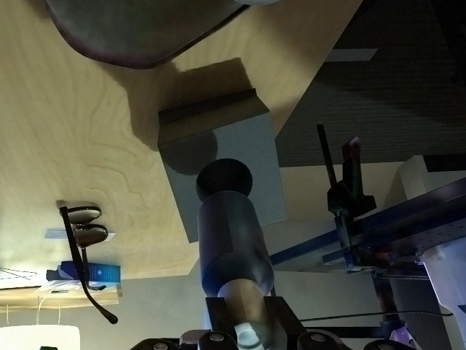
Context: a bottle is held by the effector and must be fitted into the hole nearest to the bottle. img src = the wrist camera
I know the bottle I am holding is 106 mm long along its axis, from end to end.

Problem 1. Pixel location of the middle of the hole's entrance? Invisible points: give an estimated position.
[223, 184]
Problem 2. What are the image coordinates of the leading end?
[225, 214]
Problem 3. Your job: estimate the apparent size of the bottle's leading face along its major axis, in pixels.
56
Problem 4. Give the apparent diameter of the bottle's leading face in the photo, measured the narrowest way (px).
47
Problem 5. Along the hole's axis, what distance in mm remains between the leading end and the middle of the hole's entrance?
31.4 mm
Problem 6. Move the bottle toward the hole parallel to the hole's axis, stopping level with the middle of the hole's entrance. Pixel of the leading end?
[220, 193]
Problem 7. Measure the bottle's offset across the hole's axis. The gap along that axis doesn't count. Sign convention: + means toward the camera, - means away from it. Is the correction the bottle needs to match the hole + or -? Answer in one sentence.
The correction is +.
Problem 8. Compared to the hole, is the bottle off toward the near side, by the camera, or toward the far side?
Toward the far side, 5.6 mm.
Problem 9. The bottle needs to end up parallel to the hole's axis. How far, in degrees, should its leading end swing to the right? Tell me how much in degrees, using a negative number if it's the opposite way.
-1
